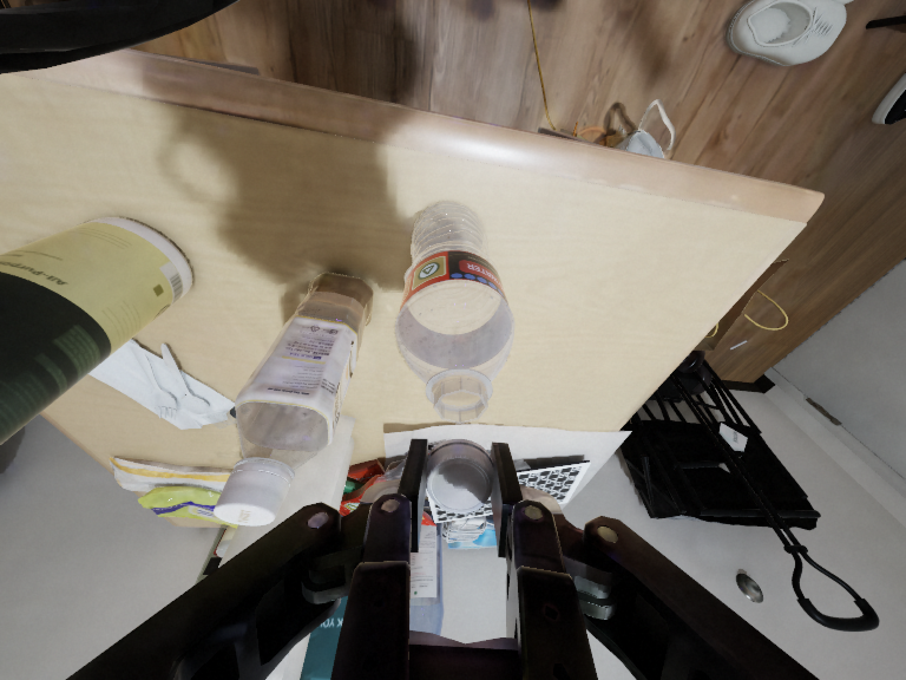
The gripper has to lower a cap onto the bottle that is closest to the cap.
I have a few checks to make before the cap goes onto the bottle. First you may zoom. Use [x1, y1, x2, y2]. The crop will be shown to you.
[370, 330, 570, 530]
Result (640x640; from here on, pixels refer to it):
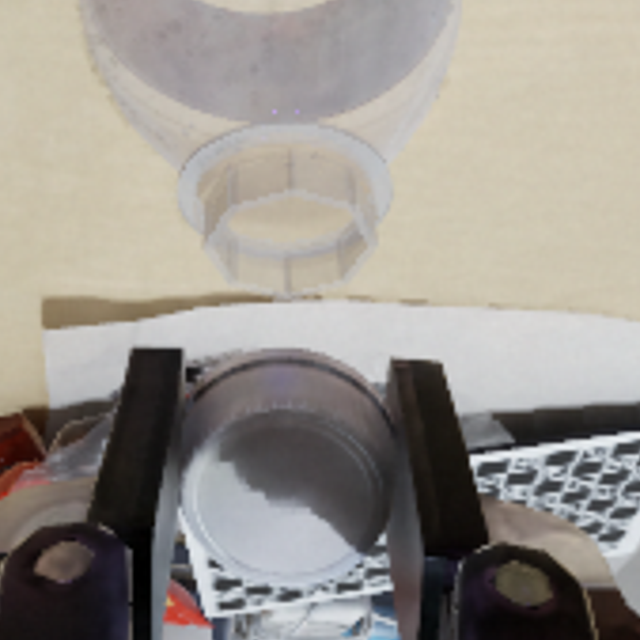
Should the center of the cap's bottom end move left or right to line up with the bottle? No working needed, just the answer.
right
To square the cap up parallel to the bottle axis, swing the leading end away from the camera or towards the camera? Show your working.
If it were straight, the cap would be seen about 64° from end-on
It's seen about 32° from end-on
Its rear end leans 64 - 32 = 32° towards the camera, so its leading end points away from the camera
=> towards
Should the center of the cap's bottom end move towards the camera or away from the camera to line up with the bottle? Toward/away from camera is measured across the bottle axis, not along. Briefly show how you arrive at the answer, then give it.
Leading end at (283, 444), bottle at (290, 247)
Gap along the axis ≈ 20.2 mm
Pushed straight on, it lands at (277, 310)
Its miss has a component of 61.3 px away from the camera
Scale that way ≈ 4.18 px/mm
Offset = 61.3 / 4.18 = 14.7 mm
=> towards
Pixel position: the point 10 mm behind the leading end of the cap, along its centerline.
(283, 493)
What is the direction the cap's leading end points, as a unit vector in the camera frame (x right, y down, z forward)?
[0.02, -0.15, 0.99]
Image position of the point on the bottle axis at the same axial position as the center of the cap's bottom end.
(299, 385)
